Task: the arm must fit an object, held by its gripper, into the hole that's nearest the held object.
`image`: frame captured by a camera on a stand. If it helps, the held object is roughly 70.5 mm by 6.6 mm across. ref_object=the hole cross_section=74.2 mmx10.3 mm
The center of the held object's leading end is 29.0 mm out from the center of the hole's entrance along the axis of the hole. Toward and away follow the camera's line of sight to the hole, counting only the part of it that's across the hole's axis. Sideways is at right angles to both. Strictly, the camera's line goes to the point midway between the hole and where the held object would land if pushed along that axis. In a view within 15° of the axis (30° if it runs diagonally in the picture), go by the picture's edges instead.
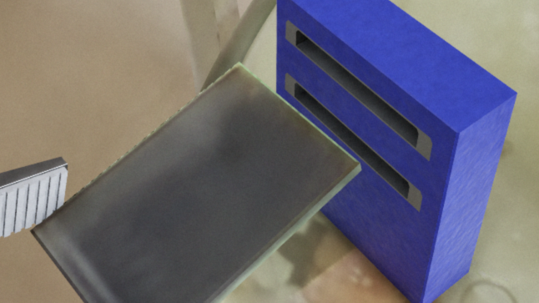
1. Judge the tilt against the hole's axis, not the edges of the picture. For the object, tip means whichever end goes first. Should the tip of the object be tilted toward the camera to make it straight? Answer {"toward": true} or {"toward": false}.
{"toward": false}

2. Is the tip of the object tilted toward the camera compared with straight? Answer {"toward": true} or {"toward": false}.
{"toward": true}

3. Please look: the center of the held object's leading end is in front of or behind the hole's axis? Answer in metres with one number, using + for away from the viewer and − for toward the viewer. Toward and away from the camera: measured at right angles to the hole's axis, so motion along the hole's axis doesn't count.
-0.0012

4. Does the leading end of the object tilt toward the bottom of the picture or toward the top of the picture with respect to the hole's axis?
Up

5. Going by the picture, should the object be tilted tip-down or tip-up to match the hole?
tip-down

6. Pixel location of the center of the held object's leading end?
(296, 112)

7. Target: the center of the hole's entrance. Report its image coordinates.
(352, 84)

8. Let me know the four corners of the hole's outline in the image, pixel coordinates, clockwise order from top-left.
(296, 28), (419, 130), (416, 148), (295, 45)

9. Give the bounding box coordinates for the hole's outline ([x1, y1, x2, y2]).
[295, 28, 419, 148]

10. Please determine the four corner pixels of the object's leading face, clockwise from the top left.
(238, 59), (360, 161), (361, 170), (241, 69)

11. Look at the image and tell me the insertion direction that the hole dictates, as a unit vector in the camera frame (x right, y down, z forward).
[0.78, -0.39, 0.48]

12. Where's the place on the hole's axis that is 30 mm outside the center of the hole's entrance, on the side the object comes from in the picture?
(296, 118)

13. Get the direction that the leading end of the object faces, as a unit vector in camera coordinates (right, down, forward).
[0.73, -0.58, 0.36]

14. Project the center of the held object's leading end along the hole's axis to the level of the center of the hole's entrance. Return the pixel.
(351, 79)
